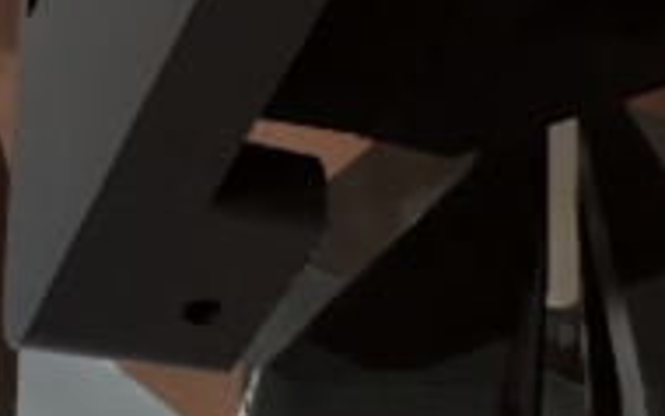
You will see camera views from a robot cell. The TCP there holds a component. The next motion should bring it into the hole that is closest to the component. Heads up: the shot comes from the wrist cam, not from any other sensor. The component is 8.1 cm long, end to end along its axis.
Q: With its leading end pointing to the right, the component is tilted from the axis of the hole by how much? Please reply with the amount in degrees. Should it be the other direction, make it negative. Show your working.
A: Leading end at (558, 299)
20 mm back along its center line: (559, 173)
If it were straight, that would be at (582, 171)
The difference has a component of 21.6 px to the left
At about 8.15 px/mm, that's 21.6 / 8.15 = 2.7 mm
Its rear end leans asin(2.7 / 20) = 8° that way, so its leading end points to the right
Final answer: +8
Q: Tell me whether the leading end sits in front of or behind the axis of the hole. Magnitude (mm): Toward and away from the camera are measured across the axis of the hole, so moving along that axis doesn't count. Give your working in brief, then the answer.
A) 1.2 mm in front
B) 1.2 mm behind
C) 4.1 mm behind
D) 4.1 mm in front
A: Leading end at (558, 299), hole at (551, 333)
Gap along the axis ≈ 2.5 mm
Pushed straight in, it lands at (555, 314)
Its miss has a component of 19.6 px away from the viewer
Scale that way ≈ 4.78 px/mm
Offset = 19.6 / 4.78 = 4.1 mm
Final answer: C
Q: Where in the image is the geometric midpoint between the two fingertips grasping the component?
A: (561, 106)
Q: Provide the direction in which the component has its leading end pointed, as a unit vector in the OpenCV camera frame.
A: [0.02, 0.85, 0.53]
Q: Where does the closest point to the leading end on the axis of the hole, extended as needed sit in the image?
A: (554, 318)
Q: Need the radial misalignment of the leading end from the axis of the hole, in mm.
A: 4.1
